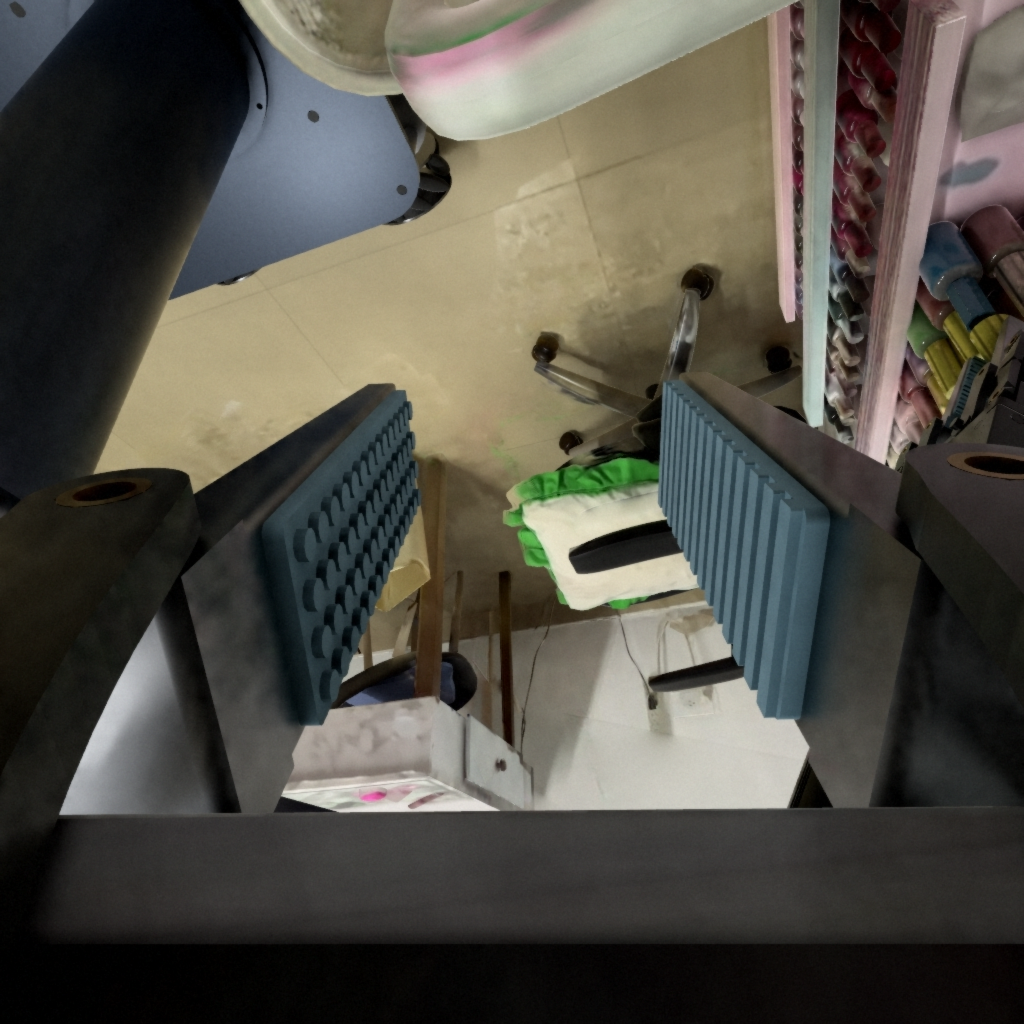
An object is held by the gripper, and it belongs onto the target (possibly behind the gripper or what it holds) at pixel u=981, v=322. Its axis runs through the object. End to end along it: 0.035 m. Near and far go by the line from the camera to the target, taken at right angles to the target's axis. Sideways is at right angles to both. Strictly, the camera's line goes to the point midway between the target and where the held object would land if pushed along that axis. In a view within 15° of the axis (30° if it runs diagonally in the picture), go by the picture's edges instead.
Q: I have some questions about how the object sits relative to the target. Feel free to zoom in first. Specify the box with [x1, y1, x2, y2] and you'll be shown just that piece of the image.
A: [924, 270, 1024, 370]
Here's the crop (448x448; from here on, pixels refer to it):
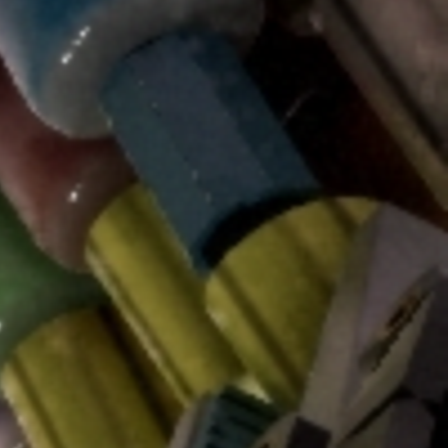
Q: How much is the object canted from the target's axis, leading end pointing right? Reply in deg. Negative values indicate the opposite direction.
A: -3
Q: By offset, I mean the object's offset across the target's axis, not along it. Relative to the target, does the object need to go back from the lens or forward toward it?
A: Forward toward the lens, 2 mm.
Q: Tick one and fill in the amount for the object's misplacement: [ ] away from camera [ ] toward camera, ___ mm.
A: Away from camera, 2 mm
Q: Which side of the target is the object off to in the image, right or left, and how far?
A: Right, 2 mm
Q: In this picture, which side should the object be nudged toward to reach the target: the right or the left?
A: It should be nudged toward the left.
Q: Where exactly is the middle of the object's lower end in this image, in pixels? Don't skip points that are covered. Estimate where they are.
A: [294, 260]
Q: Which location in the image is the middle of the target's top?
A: [258, 233]
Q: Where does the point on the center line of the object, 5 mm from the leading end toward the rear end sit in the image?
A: [313, 286]
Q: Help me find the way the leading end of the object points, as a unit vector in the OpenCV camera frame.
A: [-0.08, -0.83, 0.56]
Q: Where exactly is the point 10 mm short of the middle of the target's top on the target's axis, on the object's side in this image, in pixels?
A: [290, 286]
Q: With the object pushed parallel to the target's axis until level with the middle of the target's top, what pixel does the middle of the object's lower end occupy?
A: [278, 234]
